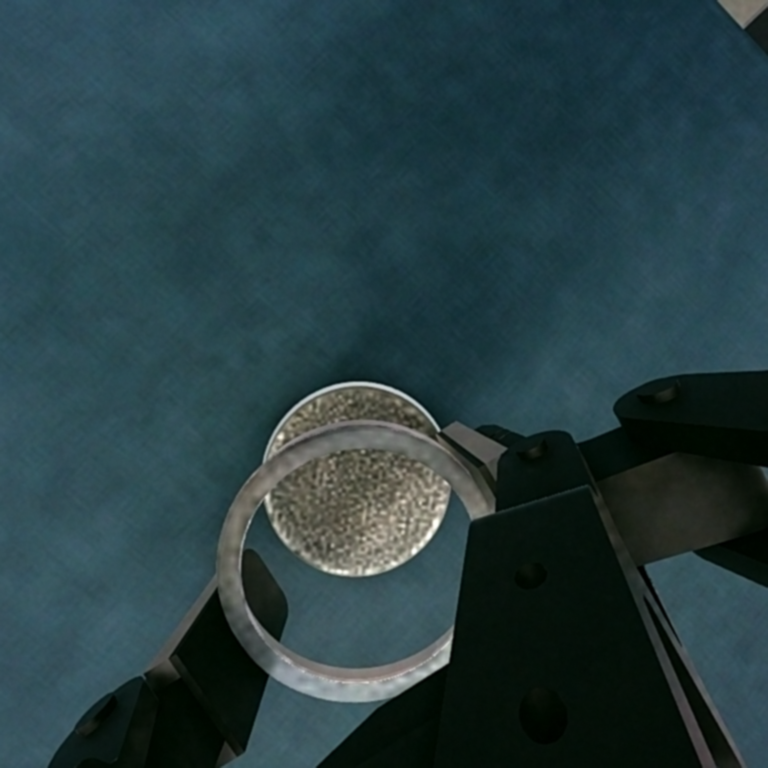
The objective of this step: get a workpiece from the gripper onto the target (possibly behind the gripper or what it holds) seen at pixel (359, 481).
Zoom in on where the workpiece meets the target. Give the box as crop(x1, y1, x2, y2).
crop(130, 240, 600, 710)
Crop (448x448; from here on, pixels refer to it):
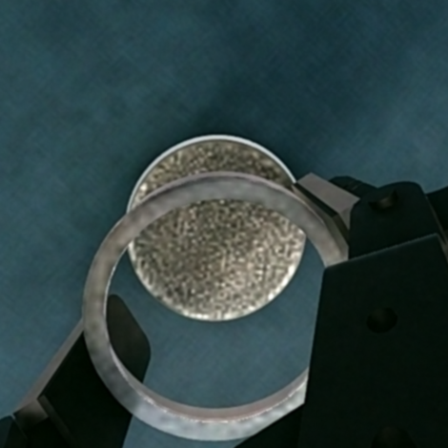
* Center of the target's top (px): (218, 230)
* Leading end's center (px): (221, 294)
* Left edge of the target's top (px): (124, 236)
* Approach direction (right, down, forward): [-0.08, 0.04, 1.00]

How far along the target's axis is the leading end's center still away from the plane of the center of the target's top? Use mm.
Unclear when looking along the axis: probably 16 to 27 mm. A look from the side would help.
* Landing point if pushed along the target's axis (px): (220, 268)
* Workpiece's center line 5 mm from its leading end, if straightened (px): (222, 303)

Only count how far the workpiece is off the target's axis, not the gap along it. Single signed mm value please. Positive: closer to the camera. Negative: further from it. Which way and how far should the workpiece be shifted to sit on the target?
12

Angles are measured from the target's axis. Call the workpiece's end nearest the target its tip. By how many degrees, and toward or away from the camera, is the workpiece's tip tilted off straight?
5 degrees, toward the camera.
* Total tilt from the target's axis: 5°
